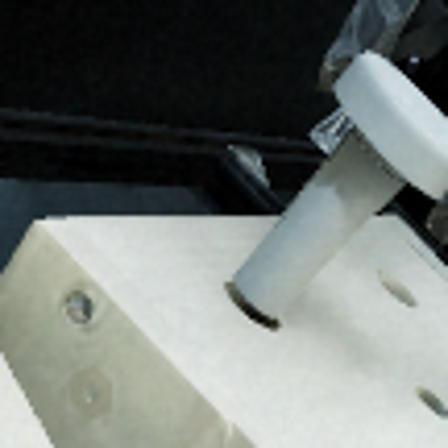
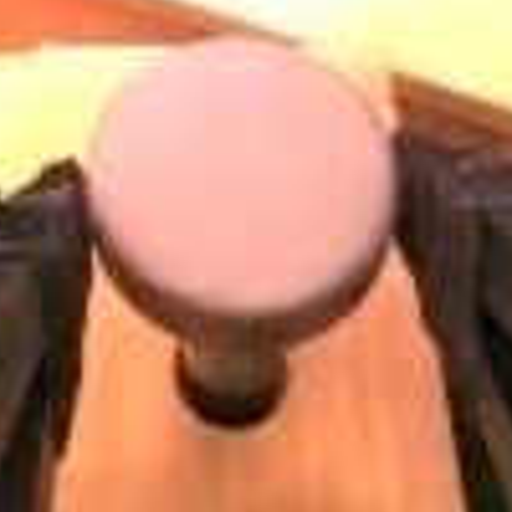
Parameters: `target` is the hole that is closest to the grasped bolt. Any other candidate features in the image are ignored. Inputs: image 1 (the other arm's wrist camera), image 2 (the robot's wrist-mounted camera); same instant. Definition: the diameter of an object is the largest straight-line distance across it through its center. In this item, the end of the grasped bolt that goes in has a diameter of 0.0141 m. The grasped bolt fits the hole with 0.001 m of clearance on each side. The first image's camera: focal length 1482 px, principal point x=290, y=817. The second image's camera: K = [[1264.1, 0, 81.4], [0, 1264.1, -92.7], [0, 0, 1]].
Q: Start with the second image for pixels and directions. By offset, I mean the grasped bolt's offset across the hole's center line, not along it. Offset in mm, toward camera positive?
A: -2.3 mm

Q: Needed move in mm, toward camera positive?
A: 2.3 mm

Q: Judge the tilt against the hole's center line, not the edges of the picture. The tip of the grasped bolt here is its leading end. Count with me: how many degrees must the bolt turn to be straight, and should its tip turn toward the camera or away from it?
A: 4 degrees, toward the camera.

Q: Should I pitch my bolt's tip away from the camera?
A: No.
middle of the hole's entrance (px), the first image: x=253, y=305
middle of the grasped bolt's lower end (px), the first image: x=254, y=296
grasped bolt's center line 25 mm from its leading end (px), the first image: x=325, y=215
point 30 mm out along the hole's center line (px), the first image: x=330, y=203
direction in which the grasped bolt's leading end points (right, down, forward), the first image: [-0.66, 0.57, 0.49]
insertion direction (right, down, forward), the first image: [-0.60, 0.59, 0.54]
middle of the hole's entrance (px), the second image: x=231, y=370
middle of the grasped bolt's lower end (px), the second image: x=232, y=346
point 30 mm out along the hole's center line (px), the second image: x=246, y=274
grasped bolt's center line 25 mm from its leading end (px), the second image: x=235, y=276
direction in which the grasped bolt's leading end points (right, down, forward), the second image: [0.08, 0.62, 0.78]
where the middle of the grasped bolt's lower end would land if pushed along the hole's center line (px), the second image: x=231, y=354
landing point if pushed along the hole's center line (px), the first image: x=248, y=305
